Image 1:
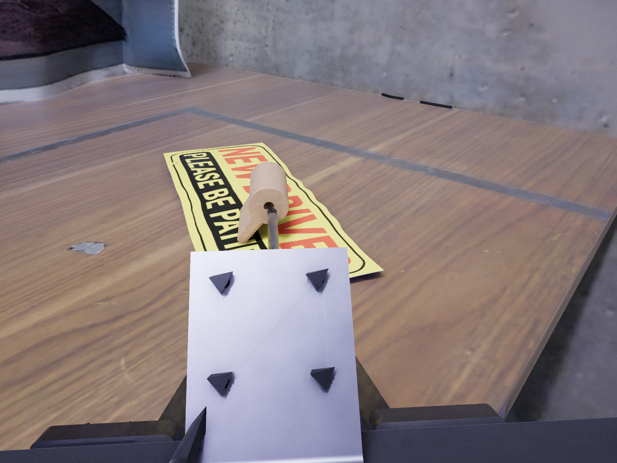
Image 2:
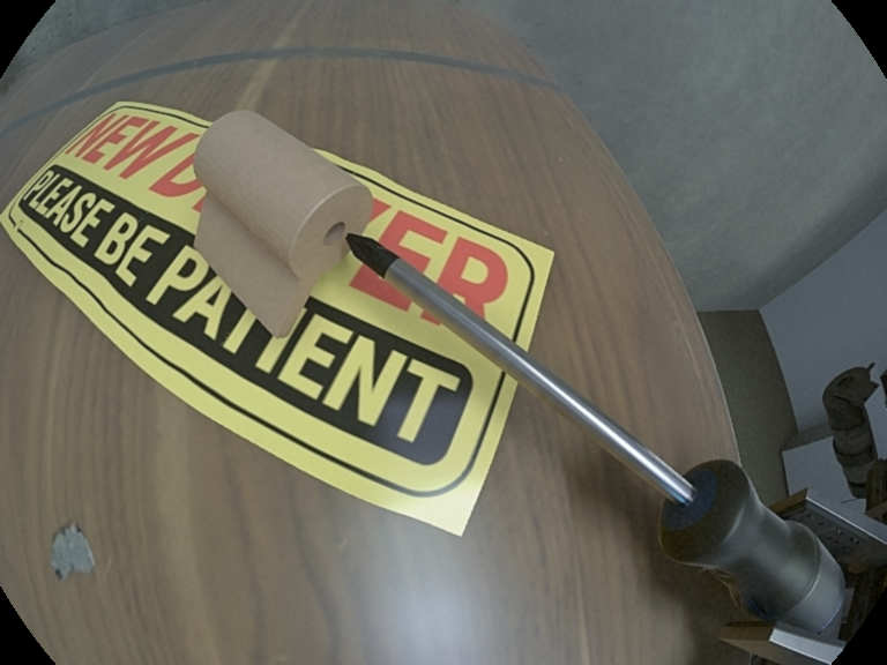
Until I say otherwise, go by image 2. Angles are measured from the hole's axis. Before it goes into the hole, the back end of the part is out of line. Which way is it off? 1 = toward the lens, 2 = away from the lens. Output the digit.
1

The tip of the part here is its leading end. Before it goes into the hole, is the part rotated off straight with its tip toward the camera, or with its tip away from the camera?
It's rotated with its tip away from the camera.

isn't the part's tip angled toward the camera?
no

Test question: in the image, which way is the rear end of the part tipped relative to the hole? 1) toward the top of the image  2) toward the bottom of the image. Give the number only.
1

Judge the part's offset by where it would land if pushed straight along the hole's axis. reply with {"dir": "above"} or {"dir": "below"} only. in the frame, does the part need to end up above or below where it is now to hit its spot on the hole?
{"dir": "below"}

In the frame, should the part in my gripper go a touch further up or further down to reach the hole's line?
down
